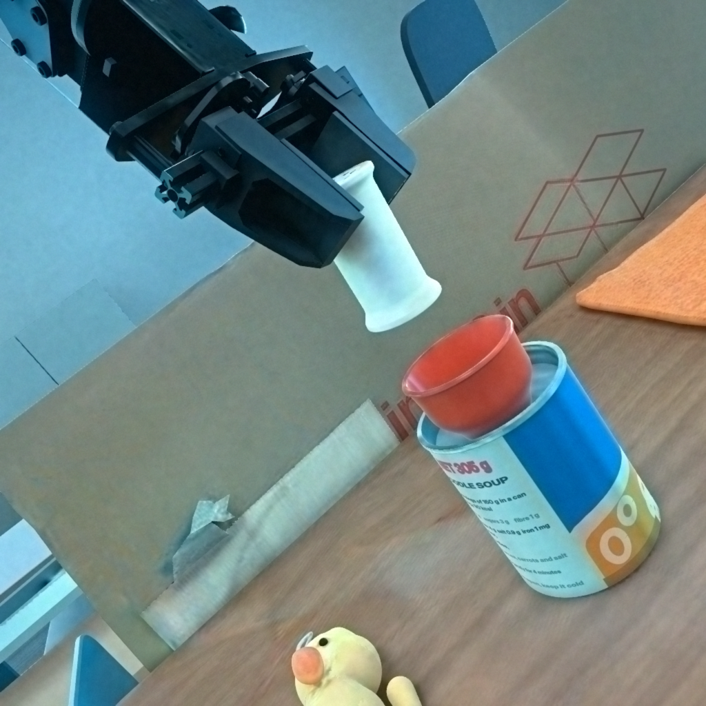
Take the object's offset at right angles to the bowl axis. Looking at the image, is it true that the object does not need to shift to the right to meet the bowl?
No

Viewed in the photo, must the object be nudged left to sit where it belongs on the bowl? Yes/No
No

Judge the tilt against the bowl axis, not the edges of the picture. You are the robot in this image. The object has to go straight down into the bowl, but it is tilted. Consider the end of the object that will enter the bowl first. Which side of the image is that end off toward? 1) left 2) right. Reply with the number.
1

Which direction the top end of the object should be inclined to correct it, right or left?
It should be inclined to the left.

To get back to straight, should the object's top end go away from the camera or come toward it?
Away

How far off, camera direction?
5.8 mm too close to the camera.

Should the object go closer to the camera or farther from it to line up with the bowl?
Farther

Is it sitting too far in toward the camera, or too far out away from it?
Too far in toward the camera
